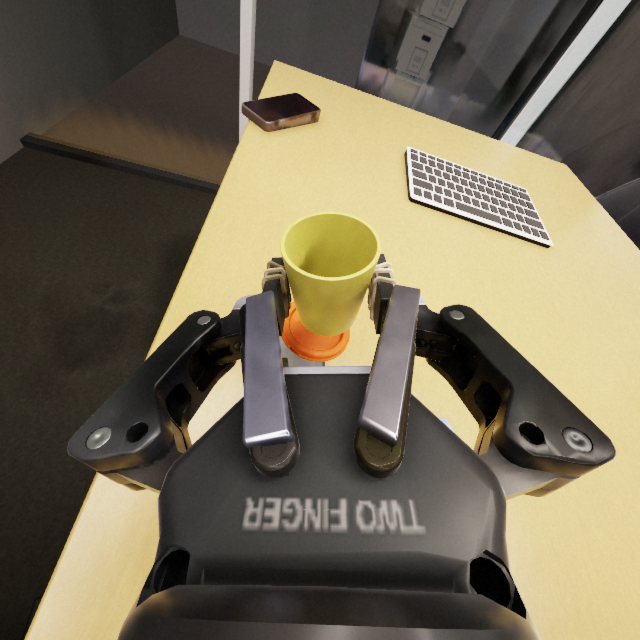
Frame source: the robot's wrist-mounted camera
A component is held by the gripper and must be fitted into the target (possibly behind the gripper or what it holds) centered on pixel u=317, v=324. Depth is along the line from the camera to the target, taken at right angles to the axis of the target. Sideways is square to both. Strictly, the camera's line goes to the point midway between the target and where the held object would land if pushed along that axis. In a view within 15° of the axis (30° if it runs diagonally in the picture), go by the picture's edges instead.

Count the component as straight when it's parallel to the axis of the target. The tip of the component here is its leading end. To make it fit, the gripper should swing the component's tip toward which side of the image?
Left

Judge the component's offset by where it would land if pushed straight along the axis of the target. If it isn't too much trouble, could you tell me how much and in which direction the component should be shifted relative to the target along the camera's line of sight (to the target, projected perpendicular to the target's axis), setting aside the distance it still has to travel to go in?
6 mm away from the camera
